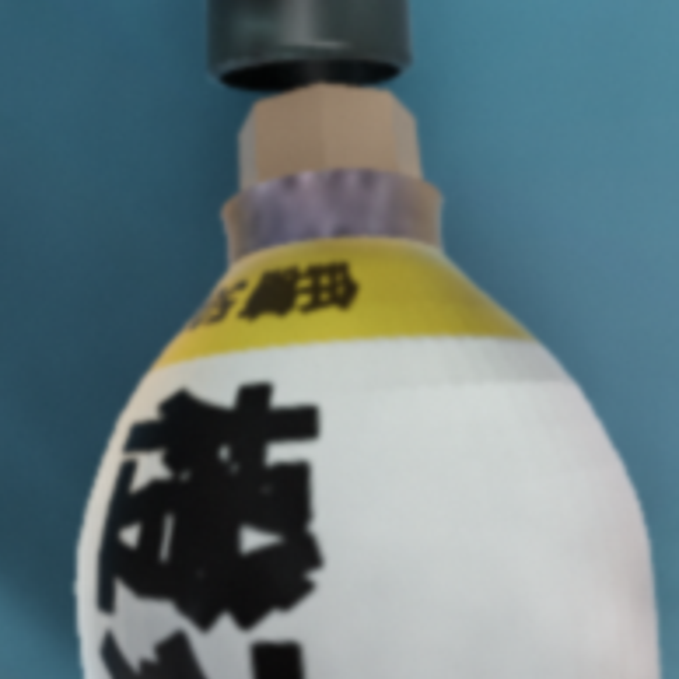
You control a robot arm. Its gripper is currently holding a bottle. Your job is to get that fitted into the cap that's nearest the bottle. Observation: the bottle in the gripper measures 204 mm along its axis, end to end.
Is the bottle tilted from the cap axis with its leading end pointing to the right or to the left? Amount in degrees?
Left, 1 degree

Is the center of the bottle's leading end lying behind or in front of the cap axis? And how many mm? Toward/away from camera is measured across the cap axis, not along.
Hard to tell from this view: probably between 4.0 mm in front and 9.0 mm behind. A closer look or another angle would help.

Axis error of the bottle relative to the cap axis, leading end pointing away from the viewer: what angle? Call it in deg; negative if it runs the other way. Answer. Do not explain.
20

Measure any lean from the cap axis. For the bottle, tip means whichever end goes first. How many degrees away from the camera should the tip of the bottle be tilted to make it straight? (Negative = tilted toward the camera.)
-20°

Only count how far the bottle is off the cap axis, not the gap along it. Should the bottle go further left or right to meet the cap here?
left

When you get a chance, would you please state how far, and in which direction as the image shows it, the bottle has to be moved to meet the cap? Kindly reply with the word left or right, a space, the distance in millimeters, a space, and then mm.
left 2.0 mm
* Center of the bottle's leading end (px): x=326, y=125
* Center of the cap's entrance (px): x=310, y=76
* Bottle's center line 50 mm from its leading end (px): x=356, y=496
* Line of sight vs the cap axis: 80 degrees
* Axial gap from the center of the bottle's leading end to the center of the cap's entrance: 7.3 mm
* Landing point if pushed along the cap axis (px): x=324, y=73
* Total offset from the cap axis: 2.6 mm
